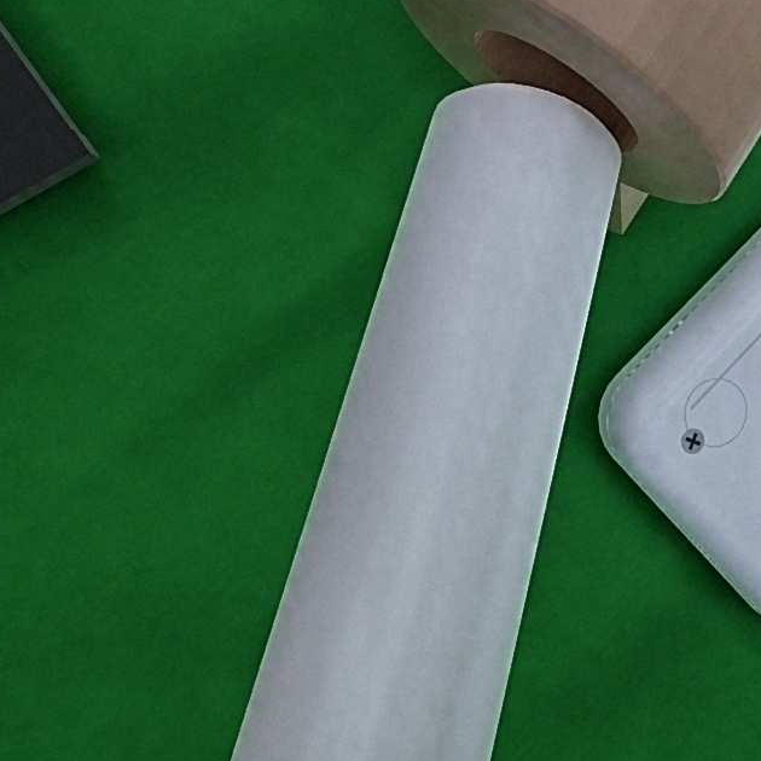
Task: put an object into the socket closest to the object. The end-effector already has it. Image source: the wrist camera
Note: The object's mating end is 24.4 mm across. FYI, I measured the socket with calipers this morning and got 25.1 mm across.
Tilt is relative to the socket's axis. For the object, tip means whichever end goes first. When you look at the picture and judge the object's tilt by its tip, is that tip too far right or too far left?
The tip is too far left.
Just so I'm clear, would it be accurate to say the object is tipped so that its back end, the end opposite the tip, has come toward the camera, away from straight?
Yes
